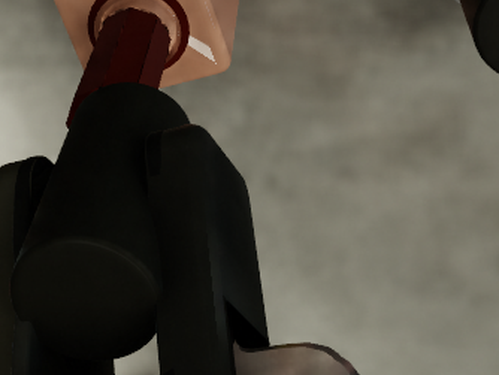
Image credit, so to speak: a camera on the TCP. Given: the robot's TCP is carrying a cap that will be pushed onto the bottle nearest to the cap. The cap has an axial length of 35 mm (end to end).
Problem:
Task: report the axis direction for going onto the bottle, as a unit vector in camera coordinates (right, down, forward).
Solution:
[0.18, -0.45, 0.87]
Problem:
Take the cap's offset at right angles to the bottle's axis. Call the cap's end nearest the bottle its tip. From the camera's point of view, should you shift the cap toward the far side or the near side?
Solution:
The far side
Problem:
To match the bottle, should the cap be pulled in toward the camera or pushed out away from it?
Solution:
Pushed out
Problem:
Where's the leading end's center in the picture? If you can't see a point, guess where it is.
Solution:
(132, 135)
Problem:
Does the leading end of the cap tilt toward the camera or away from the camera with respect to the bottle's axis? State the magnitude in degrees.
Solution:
1° away
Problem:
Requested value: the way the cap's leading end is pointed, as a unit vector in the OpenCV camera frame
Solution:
[0.18, -0.44, 0.88]
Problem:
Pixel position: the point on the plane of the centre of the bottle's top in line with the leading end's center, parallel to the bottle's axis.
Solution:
(142, 97)
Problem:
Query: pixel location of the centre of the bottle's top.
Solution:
(107, 123)
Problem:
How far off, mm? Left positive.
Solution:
-3.9 mm
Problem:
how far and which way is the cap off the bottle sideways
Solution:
3.9 mm right
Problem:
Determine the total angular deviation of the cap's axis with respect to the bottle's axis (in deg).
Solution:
1
